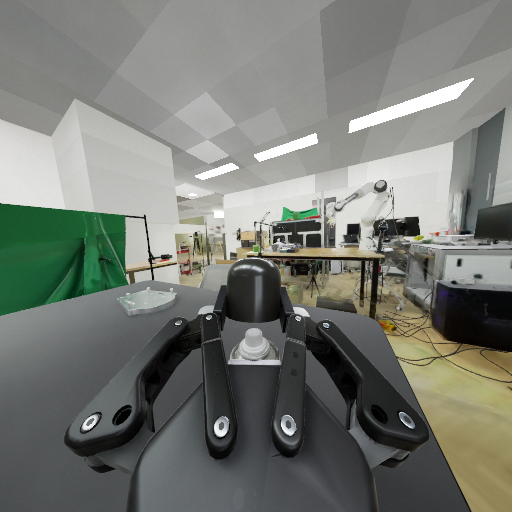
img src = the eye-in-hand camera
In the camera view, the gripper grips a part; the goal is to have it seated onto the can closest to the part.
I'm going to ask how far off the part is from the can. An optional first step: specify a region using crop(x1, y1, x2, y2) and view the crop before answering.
crop(200, 270, 320, 390)
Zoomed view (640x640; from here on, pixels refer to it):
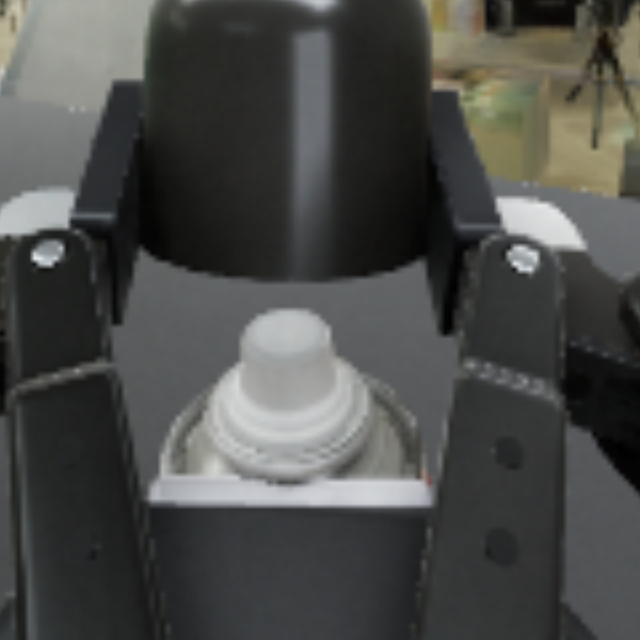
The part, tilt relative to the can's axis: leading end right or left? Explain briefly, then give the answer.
Leading end at (283, 232)
30 mm back along its center line: (288, 63)
If it were straight, that would be at (274, 70)
The difference has a component of 14.5 px right
At about 5.58 px/mm, that's 14.5 / 5.58 = 2.6 mm
Its tail end leans asin(2.6 / 30) = 5° that way, so its leading end points left
Answer: Left
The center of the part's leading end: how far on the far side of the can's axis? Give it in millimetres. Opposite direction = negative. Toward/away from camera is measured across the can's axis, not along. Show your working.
Leading end at (283, 232), can at (285, 332)
Gap along the axis ≈ 22.4 mm
Pushed straight on, it lands at (289, 348)
Its miss has a component of 16.0 px closer to the camera
Scale that way ≈ 3.44 px/mm
Offset = 16.0 / 3.44 = 4.7 mm
Answer: -4.7
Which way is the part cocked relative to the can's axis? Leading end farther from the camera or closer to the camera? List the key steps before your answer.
If it were straight, the part would be seen about 62° from end-on
It's seen about 75° from end-on
Its tail end leans 75 - 62 = 13° farther from the camera, so its leading end points closer to the camera
Answer: Closer
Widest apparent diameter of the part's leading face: 298 px
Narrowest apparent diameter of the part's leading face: 84 px
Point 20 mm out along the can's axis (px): (280, 232)
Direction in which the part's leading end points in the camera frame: [-0.03, 0.99, -0.11]
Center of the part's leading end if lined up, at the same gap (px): (279, 220)
